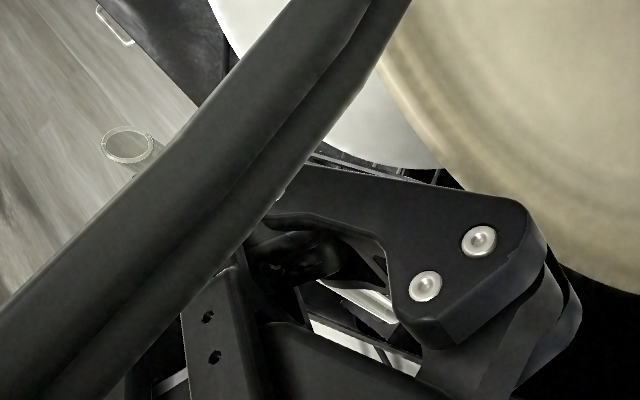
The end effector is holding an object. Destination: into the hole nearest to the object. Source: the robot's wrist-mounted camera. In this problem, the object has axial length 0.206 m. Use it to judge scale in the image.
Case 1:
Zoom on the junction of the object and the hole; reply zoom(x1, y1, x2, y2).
zoom(350, 270, 450, 370)
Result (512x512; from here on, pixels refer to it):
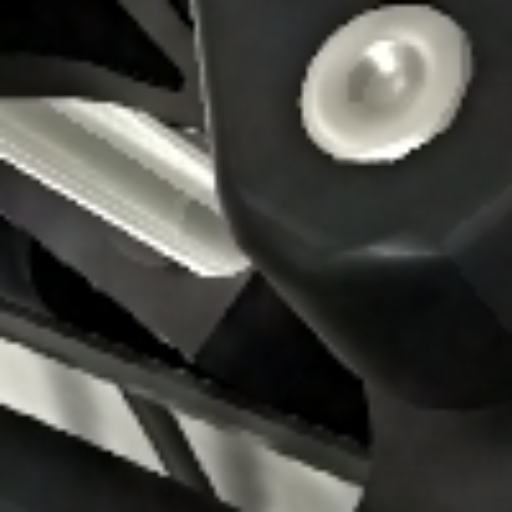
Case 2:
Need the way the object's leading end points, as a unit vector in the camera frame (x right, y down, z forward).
[0.41, 0.35, 0.84]
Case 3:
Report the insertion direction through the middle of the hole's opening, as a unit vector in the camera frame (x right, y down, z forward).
[0.41, 0.36, 0.84]
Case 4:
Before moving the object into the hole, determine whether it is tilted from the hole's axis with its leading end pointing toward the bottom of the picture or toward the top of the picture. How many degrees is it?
up, 1°
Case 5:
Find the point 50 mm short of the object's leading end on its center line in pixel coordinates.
(35, 108)
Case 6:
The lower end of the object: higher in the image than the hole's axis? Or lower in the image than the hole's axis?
lower
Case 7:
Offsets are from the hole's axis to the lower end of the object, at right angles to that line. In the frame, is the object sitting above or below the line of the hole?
Below
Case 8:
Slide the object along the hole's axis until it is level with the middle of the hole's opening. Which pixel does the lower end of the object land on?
(220, 226)
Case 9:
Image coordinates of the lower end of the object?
(220, 226)
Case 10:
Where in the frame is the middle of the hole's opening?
(165, 196)
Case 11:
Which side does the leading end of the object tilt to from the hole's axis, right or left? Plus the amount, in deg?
0°
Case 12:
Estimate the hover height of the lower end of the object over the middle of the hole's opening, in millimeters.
0.1 mm
